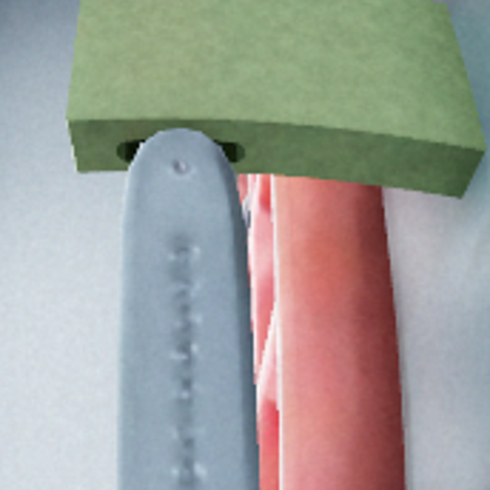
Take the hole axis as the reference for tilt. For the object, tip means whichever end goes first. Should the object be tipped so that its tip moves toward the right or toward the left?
Its tip should move toward the right.
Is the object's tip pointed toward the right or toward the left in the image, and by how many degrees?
Toward the left, 1.5°
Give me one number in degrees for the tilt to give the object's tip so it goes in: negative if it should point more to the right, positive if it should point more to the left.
-1.5°
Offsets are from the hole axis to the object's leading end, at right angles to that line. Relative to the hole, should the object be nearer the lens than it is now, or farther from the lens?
Farther
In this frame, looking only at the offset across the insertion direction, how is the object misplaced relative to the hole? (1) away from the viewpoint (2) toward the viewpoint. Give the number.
2
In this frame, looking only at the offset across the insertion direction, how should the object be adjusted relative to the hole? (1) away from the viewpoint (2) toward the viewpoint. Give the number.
1
